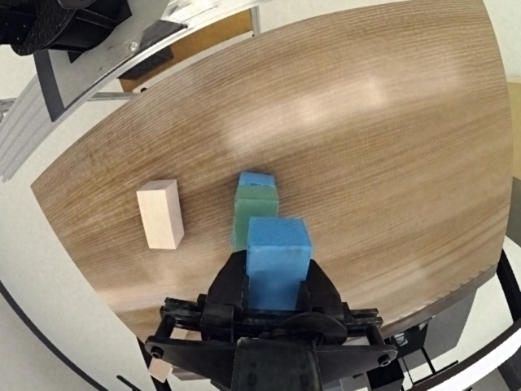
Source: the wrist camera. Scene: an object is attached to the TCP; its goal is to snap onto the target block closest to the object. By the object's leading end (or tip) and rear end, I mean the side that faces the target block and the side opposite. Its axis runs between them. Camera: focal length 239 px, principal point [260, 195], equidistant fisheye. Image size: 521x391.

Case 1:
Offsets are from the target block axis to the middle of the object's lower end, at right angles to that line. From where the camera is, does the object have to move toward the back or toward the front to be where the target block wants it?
back
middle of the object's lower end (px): [271, 262]
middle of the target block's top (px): [254, 239]
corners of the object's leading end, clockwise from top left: [250, 214], [303, 218], [289, 298], [246, 296]
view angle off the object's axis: 37 degrees
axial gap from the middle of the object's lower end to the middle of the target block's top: 29.5 mm
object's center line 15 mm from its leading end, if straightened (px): [272, 278]
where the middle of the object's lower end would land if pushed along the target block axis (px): [271, 237]
